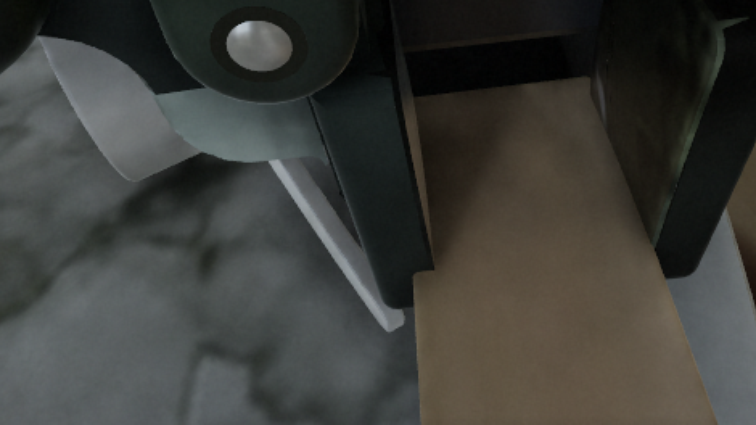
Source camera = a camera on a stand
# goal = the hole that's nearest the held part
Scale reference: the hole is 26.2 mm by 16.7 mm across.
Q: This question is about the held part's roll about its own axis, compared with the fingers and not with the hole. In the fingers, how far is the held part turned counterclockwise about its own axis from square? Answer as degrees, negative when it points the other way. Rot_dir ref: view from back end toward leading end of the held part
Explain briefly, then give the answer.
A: Across its leading end, its midline runs from (408, 133) to (586, 112)
Square in the fingers, that would run from (408, 133) to (586, 112)
So it's rolled about 0°
Answer: 0
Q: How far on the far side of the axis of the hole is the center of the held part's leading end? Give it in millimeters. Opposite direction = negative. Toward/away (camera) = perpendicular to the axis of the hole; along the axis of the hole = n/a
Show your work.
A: Leading end at (496, 123), hole at (496, 89)
Gap along the axis ≈ 2.9 mm
Pushed straight in, it lands at (493, 108)
Its miss has a component of 18.1 px away from the camera
Scale that way ≈ 4.97 px/mm
Offset = 18.1 / 4.97 = 3.6 mm
Answer: +3.6
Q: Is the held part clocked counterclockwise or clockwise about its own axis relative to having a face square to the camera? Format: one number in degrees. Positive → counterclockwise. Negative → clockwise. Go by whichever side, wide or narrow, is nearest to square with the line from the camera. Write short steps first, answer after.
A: Across its leading end, its midline runs from (408, 133) to (586, 112)
Square to the camera, that would run from (410, 140) to (586, 105)
So it's rolled about 7° clockwise
Answer: -7
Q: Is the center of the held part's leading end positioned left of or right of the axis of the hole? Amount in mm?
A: left, 0.9 mm
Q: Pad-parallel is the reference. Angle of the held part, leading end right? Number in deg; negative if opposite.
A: +2
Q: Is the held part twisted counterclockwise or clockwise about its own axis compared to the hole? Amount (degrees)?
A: counterclockwise, 1°
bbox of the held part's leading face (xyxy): [401, 72, 592, 166]
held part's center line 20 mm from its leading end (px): (520, 247)
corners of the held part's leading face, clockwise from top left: (401, 95), (592, 72), (581, 148), (414, 166)
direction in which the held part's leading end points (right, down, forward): [-0.02, -0.74, 0.67]
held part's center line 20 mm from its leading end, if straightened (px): (520, 247)
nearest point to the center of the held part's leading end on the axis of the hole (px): (499, 104)
